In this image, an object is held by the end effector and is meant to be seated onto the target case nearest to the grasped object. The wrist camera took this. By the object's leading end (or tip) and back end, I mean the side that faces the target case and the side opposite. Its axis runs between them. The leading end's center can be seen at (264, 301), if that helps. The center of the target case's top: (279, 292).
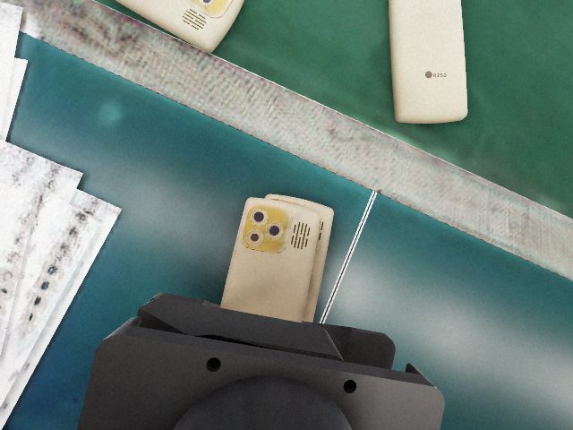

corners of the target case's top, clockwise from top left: (265, 195), (330, 208), (294, 391), (227, 379)
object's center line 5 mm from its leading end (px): (264, 303)
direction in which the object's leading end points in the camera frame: [-0.11, 0.02, 0.99]
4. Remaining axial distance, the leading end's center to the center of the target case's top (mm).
Can't tell exactly when looking along the axis: about 1 to 20 mm. A look from the side would settle it.
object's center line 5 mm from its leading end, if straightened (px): (263, 303)
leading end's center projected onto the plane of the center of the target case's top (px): (264, 299)
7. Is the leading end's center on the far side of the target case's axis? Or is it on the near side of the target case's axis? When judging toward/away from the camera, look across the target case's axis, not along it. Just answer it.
far side
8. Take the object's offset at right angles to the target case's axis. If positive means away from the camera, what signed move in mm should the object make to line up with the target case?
-5.3 mm
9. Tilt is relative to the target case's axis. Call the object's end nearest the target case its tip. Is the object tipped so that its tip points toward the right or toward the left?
Its tip points toward the left.
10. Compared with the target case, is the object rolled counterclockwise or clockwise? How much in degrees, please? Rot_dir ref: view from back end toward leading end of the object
0°
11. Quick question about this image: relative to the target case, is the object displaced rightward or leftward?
It's displaced leftward.
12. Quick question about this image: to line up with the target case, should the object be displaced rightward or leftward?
It should be displaced rightward.
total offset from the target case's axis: 11.6 mm
